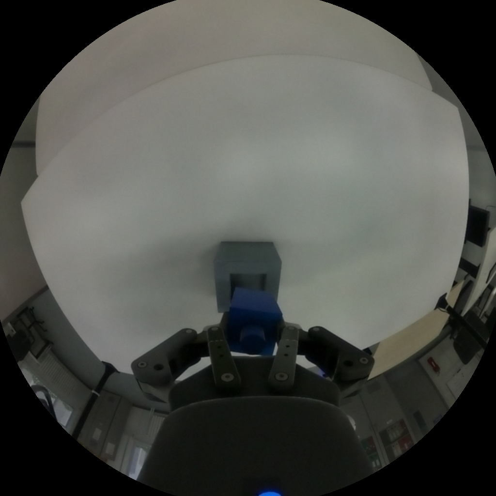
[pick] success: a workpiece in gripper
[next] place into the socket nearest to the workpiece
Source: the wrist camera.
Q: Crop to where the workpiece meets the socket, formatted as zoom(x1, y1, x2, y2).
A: zoom(180, 240, 350, 410)
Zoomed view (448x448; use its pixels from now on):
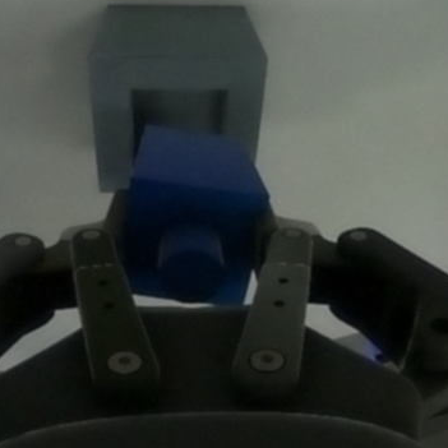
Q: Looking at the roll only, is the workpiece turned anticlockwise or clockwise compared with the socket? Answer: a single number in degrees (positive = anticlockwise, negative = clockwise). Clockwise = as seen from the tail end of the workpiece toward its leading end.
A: -8
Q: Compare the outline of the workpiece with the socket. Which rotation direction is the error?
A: Clockwise
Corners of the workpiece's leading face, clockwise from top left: (146, 124), (242, 138), (225, 224), (133, 211)
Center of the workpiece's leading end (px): (186, 176)
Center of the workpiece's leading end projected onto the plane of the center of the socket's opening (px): (184, 130)
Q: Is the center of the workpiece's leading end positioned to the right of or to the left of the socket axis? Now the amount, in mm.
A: Right, 3 mm
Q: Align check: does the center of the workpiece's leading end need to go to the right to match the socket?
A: No
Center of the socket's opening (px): (178, 131)
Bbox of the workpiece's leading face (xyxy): [133, 124, 242, 224]
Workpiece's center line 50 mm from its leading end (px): (188, 222)
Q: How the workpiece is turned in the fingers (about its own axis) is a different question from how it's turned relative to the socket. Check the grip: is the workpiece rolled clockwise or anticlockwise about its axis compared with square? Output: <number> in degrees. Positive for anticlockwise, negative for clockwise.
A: -9
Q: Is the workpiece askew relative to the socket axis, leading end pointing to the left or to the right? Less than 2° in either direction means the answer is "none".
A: none
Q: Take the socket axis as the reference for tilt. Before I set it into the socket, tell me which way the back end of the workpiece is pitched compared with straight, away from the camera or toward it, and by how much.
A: Toward the camera by 20°
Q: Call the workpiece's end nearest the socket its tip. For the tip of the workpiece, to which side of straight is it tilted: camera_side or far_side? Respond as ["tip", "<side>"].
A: ["tip", "far_side"]
